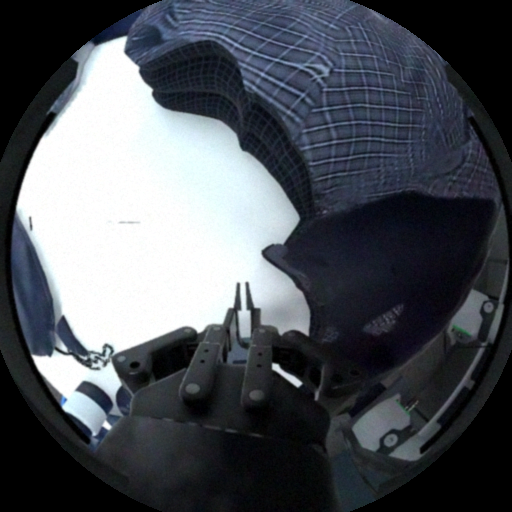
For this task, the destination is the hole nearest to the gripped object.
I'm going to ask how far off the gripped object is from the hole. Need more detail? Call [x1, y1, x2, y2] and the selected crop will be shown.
[160, 260, 300, 400]
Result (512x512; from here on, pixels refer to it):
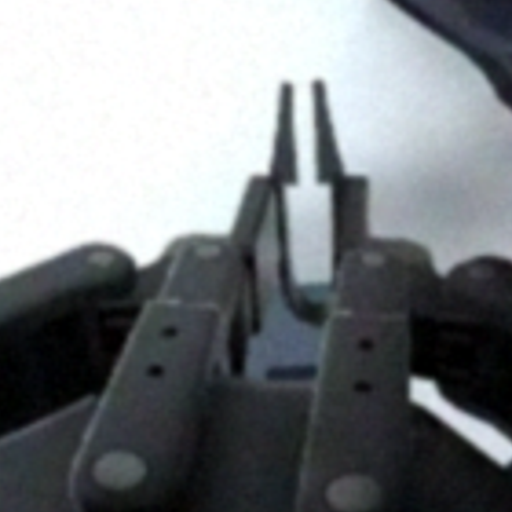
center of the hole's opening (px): (303, 378)
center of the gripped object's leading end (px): (315, 318)
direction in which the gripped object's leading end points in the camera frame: [0.01, 0.92, 0.39]
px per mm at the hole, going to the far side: 2.1
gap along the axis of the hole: 25.3 mm
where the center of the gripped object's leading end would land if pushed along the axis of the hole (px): (319, 385)
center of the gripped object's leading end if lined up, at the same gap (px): (298, 312)
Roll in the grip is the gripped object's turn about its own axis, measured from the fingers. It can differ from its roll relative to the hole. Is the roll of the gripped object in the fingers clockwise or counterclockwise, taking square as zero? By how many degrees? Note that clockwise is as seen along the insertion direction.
1° clockwise
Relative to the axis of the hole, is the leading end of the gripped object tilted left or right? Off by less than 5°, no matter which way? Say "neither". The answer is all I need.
neither
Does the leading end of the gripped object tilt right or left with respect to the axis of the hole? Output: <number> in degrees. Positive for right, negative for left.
1
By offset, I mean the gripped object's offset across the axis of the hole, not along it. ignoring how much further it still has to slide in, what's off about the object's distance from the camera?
it's too close
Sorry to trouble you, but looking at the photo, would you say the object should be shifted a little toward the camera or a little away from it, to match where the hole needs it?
away
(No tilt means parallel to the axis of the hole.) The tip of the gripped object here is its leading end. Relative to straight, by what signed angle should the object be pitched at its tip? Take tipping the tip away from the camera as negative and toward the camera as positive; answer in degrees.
+15°
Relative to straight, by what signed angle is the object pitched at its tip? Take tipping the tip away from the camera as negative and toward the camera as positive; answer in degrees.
-15°
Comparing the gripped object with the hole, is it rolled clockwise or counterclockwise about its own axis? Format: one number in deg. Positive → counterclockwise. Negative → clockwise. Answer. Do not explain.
-11
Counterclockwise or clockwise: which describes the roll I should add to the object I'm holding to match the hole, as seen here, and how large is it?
Counterclockwise, 11°.
